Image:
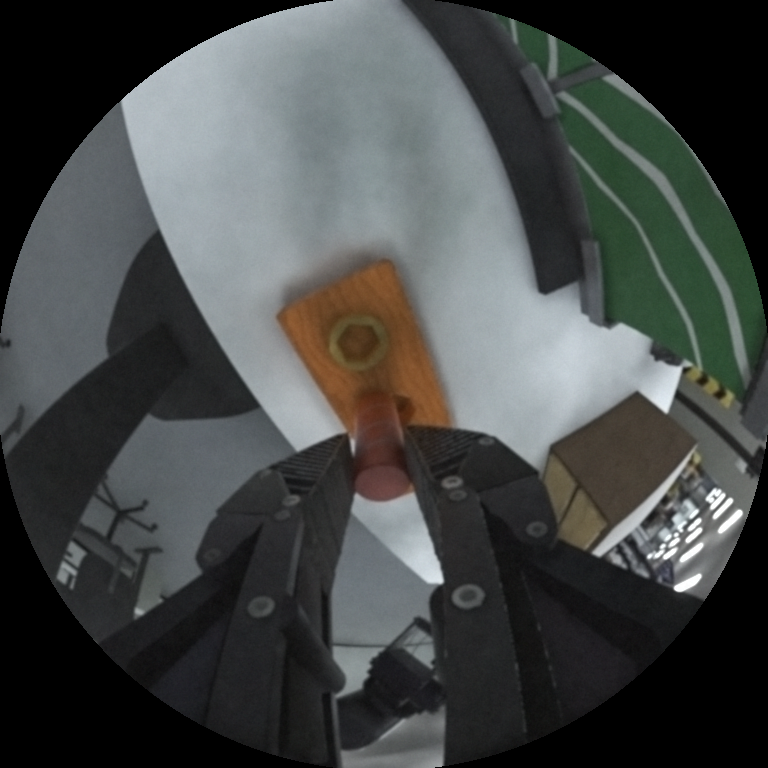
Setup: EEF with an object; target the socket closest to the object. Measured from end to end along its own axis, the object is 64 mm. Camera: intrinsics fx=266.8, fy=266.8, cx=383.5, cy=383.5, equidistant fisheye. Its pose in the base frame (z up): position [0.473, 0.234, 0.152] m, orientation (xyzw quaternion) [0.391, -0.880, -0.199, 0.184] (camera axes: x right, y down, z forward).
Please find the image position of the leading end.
(375, 407)
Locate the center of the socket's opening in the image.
(394, 412)
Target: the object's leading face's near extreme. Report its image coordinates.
(370, 390)
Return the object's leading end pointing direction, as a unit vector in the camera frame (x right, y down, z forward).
[-0.07, -0.42, 0.90]
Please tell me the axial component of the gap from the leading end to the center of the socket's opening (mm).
2
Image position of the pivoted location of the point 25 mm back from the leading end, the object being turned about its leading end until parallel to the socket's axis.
(382, 434)
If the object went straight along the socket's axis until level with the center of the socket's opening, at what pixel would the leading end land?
(375, 405)
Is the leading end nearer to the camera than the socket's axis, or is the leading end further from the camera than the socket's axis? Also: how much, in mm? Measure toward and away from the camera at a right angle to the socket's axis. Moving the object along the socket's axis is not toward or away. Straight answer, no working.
9 mm nearer
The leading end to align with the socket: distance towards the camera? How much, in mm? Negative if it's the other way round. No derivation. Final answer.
-9
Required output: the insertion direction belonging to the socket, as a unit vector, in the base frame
[0.00, 0.00, -1.00]
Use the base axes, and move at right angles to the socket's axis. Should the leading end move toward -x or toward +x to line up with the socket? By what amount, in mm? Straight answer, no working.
13 mm -x
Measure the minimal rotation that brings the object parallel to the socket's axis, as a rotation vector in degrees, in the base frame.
[1, -8, 0]
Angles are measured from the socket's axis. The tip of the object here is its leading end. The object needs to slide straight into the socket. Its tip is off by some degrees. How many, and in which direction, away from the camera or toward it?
6 degrees, away from the camera.
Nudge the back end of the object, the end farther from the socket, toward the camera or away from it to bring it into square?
Away from it
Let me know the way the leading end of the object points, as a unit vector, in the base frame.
[-0.13, -0.02, -0.99]
